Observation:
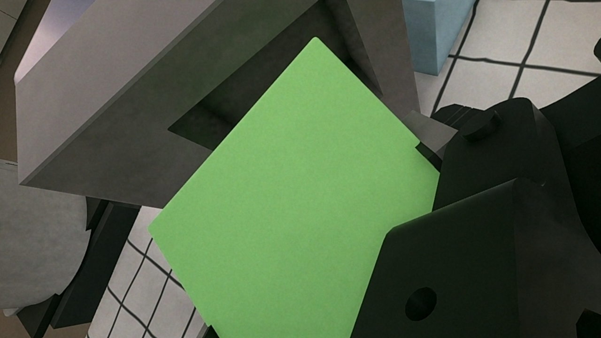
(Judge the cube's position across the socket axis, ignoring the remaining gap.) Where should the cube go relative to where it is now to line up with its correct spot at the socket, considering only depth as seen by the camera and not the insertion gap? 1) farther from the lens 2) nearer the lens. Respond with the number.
1
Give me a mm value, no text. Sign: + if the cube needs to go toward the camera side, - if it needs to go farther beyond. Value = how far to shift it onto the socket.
-12
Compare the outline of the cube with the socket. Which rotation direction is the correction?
Clockwise
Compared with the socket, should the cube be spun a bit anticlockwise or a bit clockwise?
clockwise
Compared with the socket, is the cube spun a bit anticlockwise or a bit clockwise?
anticlockwise
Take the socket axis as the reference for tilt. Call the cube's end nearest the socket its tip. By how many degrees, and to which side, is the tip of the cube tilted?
10° to the left
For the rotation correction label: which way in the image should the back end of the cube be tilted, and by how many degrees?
Left, 10°
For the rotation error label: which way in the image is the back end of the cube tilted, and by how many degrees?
Right, 10°
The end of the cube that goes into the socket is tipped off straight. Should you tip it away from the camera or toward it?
away
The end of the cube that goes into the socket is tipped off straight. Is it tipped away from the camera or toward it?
toward
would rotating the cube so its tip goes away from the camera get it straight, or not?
yes
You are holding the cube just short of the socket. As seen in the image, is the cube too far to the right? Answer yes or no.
No
